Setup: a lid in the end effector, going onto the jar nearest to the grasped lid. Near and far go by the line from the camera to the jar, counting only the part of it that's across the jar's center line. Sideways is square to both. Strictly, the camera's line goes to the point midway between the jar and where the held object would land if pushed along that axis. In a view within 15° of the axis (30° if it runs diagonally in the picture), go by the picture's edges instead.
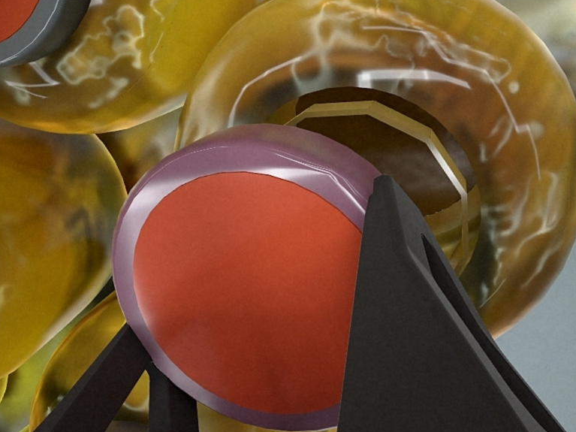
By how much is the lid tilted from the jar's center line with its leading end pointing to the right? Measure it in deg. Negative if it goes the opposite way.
0.4
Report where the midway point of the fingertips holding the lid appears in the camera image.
x=268, y=258
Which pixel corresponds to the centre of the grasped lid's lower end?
x=276, y=267
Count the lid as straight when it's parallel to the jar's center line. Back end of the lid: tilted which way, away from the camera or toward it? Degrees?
Away from the camera, 3.7°
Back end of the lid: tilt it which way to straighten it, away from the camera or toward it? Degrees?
Toward the camera, 3.7°
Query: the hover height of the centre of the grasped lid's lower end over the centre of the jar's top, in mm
15.5 mm
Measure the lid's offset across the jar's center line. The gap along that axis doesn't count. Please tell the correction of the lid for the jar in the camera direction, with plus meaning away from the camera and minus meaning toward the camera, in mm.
-11.4 mm
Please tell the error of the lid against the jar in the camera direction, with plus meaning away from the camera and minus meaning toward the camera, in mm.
+11.4 mm
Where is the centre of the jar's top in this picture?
x=344, y=226
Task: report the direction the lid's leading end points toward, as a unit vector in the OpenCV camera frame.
[0.28, -0.31, 0.91]
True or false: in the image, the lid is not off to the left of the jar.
False
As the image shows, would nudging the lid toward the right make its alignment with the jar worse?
No
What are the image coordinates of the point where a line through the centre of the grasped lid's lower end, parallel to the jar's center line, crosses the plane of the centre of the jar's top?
x=292, y=242
